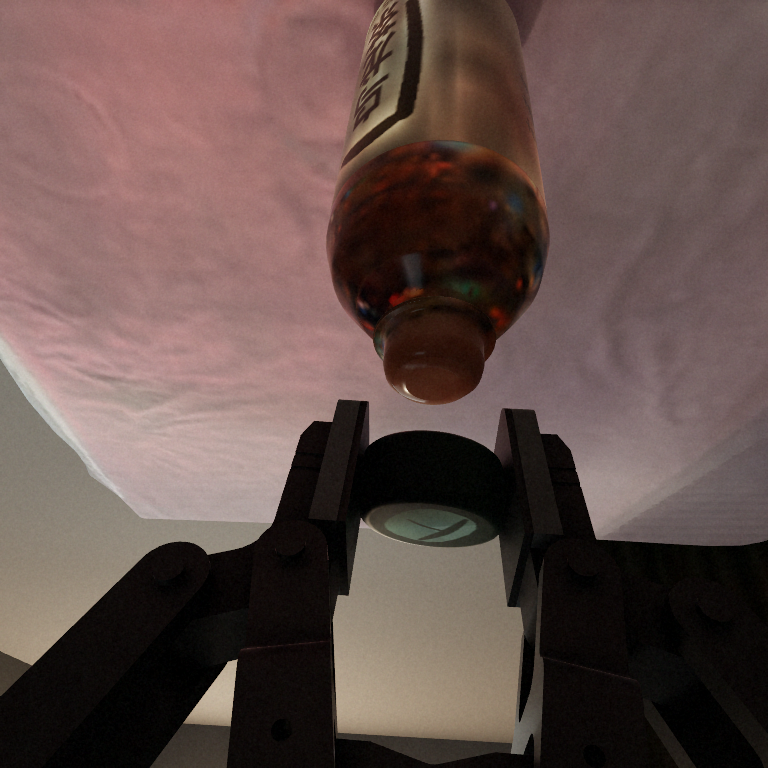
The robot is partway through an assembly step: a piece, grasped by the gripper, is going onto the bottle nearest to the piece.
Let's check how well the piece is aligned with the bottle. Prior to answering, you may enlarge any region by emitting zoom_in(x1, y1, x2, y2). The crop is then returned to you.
zoom_in(260, 280, 530, 550)
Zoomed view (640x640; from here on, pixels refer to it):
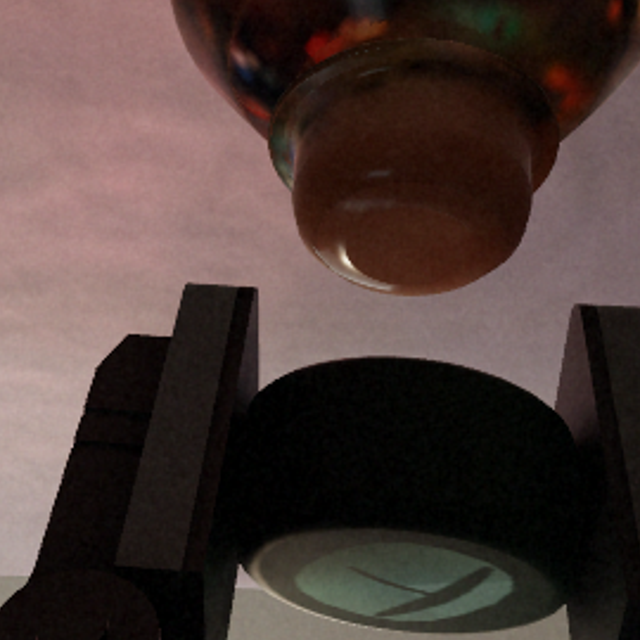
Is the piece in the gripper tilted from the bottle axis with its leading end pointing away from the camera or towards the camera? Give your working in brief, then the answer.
Leading end at (407, 424)
10 mm back along its center line: (403, 525)
If it were straight, that would be at (407, 521)
The difference has a component of 3.6 px away from the camera
At about 4.97 px/mm, that's 3.6 / 4.97 = 0.7 mm
Its tail end leans asin(0.7 / 10) = 4° that way, so its leading end points towards the camera
=> Towards
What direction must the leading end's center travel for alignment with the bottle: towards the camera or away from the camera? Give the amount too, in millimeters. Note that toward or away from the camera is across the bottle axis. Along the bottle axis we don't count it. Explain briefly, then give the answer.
Leading end at (407, 424), bottle at (411, 248)
Gap along the axis ≈ 23.9 mm
Pushed straight on, it lands at (408, 224)
Its miss has a component of 23.6 px towards the camera
Scale that way ≈ 5.78 px/mm
Offset = 23.6 / 5.78 = 4.1 mm
=> Away, 4.1 mm
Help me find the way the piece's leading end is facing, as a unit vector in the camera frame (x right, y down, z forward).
[0.09, -0.84, 0.54]
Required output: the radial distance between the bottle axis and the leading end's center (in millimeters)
4.1 mm
